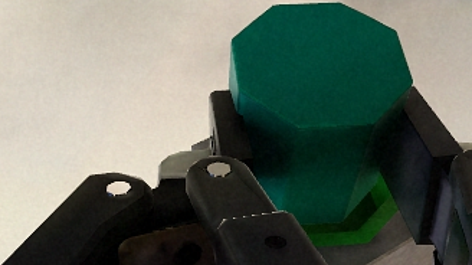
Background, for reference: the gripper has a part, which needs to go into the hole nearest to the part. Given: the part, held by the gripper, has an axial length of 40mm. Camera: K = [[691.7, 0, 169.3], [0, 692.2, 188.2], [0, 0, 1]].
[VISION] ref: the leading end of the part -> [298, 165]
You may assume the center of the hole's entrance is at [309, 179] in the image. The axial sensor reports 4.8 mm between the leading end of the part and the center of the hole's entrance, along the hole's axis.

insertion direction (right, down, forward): [0.06, 0.71, 0.70]
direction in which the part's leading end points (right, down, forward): [0.03, 0.56, 0.83]
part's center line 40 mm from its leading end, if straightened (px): [310, 34]
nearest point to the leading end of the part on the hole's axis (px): [311, 166]
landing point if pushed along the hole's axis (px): [296, 178]
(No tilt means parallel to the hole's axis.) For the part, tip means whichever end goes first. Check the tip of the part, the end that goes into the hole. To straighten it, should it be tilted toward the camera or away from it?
Toward the camera
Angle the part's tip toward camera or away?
toward
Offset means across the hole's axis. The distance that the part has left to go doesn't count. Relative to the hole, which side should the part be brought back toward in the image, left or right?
Right
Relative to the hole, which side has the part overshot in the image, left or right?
Left
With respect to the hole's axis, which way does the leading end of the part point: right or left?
left
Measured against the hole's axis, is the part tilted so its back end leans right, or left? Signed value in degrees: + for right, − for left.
+3.9
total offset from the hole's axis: 3.4 mm
